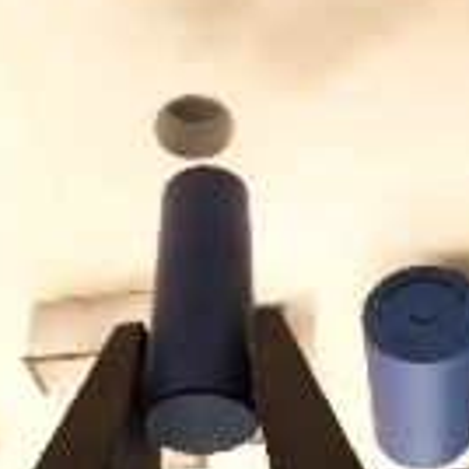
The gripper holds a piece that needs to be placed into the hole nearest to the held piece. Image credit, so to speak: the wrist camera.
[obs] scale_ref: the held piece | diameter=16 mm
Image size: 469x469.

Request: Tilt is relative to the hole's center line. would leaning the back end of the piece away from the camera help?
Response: yes
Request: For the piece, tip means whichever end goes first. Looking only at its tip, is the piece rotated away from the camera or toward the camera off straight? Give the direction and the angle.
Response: Away from the camera, 2°
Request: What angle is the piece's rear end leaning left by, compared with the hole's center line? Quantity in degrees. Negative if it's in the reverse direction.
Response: 0
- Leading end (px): [205, 198]
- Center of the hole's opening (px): [194, 128]
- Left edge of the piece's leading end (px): [161, 197]
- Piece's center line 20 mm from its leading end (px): [204, 277]
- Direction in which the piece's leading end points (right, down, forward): [0.03, -0.55, 0.83]
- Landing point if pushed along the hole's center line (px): [206, 114]
